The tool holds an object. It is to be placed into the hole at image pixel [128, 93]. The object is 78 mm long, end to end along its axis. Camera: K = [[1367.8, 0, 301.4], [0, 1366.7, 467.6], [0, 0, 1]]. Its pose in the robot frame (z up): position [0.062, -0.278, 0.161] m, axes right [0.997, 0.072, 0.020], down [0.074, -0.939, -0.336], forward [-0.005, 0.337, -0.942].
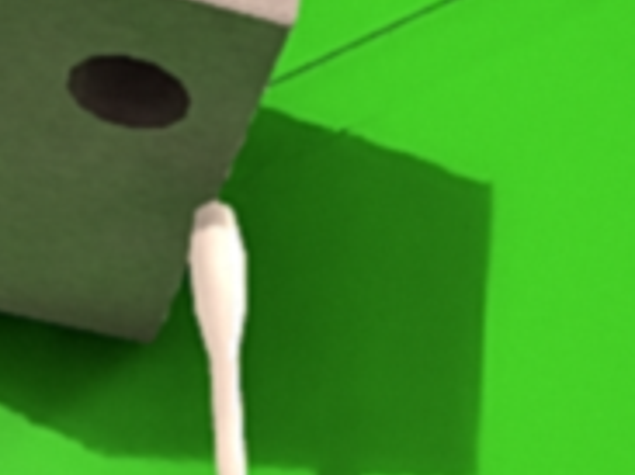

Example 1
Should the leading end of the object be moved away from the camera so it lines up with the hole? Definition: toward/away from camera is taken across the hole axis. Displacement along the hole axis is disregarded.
no
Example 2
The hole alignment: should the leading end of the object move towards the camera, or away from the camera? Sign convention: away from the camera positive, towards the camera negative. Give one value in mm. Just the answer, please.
-12
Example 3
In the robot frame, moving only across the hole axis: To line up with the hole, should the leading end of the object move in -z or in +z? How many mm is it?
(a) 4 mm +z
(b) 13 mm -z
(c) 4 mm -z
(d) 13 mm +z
d
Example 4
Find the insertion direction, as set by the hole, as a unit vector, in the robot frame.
[0.05, 1.00, 0.00]
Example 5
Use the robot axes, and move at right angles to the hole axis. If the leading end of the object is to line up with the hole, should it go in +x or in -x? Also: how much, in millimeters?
-x, 7 mm
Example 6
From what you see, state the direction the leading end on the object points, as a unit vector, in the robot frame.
[-0.15, 0.99, 0.01]
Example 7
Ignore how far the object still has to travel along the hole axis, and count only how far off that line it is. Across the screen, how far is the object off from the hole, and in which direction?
9 mm to the right
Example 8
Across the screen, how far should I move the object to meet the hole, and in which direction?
9 mm to the left
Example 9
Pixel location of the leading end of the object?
[213, 201]
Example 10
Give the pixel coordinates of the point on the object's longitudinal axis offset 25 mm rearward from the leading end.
[230, 458]
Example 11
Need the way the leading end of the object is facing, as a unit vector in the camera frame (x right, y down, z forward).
[-0.08, -0.94, 0.32]
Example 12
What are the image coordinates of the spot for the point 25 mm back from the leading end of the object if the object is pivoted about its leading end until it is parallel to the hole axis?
[173, 455]
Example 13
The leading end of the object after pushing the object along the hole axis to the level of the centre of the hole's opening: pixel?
[215, 187]
